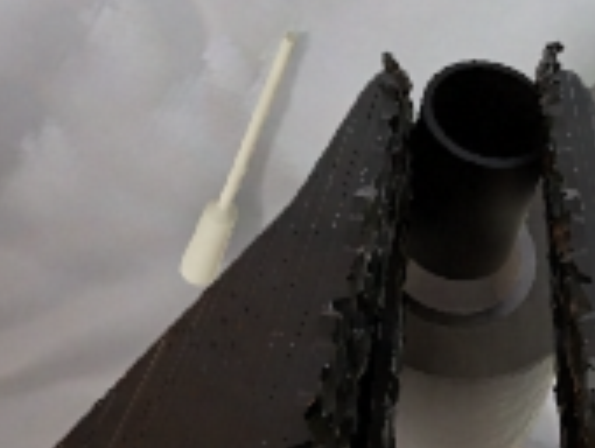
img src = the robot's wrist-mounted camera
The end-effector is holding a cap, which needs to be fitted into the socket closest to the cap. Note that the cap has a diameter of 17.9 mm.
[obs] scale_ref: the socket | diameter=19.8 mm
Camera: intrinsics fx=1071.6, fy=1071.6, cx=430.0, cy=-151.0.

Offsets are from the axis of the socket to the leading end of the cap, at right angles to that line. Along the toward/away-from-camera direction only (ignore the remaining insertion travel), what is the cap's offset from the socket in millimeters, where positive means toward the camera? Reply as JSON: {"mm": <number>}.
{"mm": -2}

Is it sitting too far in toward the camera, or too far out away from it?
Too far out away from it

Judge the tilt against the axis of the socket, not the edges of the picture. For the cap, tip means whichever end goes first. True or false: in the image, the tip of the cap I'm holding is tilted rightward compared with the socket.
False
